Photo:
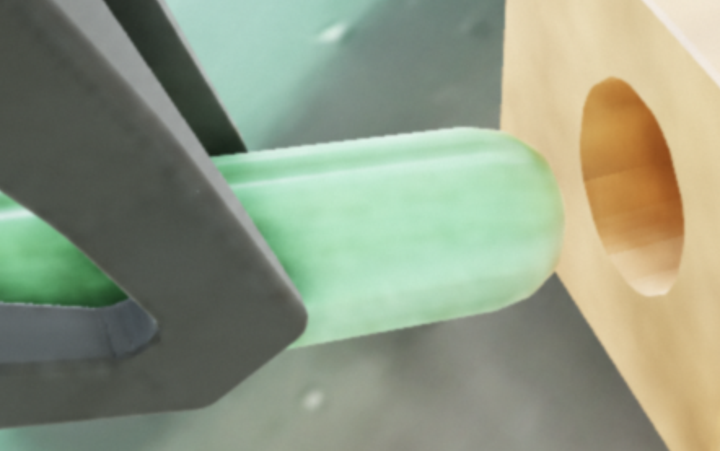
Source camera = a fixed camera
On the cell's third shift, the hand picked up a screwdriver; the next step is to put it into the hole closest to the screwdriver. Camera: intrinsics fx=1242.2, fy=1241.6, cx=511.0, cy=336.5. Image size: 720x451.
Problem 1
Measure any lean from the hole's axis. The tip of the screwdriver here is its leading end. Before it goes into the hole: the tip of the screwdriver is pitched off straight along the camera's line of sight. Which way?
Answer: Away from the lens

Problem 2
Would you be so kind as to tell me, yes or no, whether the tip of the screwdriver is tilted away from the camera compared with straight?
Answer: Yes

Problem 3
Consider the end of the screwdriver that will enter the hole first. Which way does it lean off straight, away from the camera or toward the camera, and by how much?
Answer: Away from the camera, 5.4°

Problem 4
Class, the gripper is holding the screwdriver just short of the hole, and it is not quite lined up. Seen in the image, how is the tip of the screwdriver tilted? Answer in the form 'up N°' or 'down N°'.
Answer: down 5.1°

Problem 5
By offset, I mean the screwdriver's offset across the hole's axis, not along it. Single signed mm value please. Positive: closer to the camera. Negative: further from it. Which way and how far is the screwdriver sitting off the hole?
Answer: -3.4
